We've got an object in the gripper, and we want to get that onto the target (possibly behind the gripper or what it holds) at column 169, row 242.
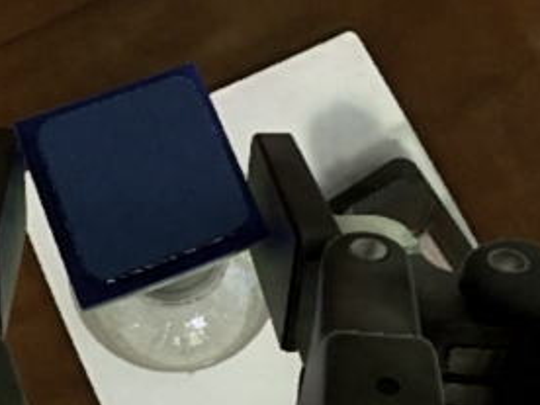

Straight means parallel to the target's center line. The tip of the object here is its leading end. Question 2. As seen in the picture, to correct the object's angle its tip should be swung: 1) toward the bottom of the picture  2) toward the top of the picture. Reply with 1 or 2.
1

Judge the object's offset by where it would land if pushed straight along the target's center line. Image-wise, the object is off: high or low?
High

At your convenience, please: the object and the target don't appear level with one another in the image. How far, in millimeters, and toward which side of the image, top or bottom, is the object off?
Toward the top, 2.0 mm

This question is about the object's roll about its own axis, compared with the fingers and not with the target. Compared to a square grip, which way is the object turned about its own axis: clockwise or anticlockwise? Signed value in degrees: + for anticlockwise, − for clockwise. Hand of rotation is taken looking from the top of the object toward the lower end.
21

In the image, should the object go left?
No

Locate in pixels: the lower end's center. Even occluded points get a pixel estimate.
[130, 216]

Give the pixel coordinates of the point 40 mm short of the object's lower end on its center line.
[141, 178]

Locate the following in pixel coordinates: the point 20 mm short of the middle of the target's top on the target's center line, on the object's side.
[167, 228]

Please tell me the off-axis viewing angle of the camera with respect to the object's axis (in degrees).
9°

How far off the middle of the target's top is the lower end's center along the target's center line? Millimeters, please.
Hard to tell from nearly end-on: probably 13 to 32 mm. A look from the side would settle it.

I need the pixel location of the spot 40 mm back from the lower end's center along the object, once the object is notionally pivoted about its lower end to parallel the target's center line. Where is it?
[110, 168]

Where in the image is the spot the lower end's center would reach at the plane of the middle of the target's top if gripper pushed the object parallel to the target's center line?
[137, 234]

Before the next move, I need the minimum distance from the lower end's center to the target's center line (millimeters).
7.7 mm
